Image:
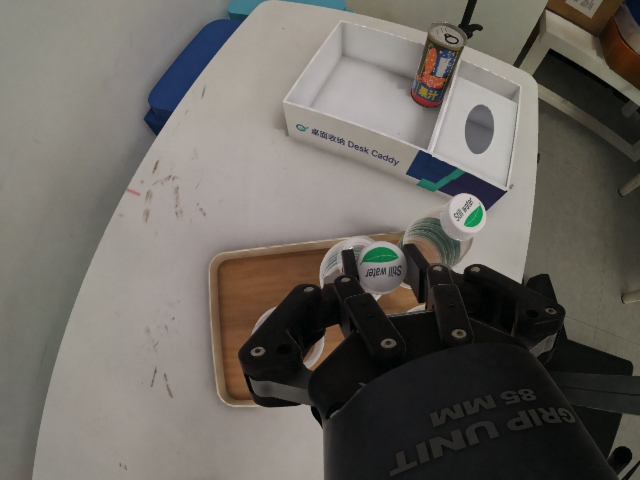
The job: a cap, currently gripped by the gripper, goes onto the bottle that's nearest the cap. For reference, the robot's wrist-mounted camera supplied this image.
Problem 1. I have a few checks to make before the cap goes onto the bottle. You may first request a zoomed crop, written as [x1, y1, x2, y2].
[310, 220, 420, 330]
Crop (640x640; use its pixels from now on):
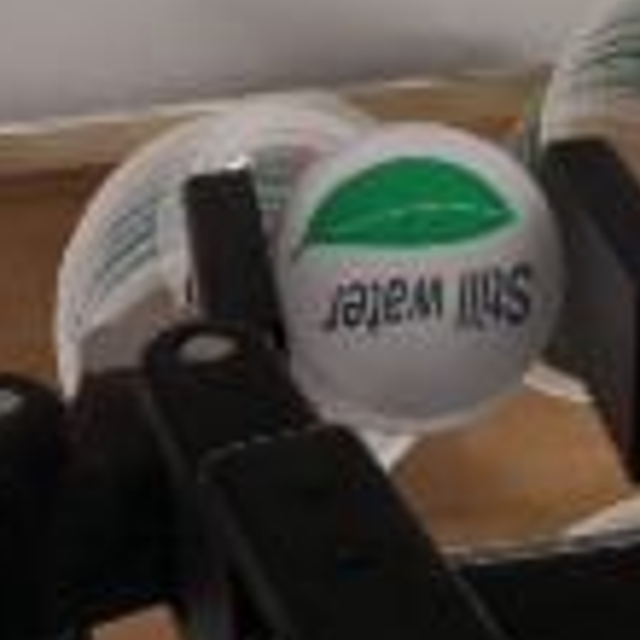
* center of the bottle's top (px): (300, 196)

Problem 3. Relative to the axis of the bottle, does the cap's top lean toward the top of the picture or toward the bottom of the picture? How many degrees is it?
down, 2°
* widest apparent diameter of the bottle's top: 224 px
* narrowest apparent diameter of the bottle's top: 215 px

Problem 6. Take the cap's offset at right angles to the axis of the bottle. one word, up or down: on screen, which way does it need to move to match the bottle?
up

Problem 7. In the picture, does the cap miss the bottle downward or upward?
It misses downward in the picture.

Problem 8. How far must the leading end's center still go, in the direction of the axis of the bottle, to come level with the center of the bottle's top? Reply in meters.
Hard to tell from this far: about 0.0000 to 0.0100 m. A closer look would help.
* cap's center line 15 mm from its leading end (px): (418, 268)
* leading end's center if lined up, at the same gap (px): (302, 190)
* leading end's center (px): (402, 291)
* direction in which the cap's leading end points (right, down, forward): [0.06, 0.25, 0.97]

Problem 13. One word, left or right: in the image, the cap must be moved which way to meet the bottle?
left

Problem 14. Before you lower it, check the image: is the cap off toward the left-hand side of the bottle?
No
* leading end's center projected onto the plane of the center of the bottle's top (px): (398, 296)
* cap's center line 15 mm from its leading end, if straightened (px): (423, 262)
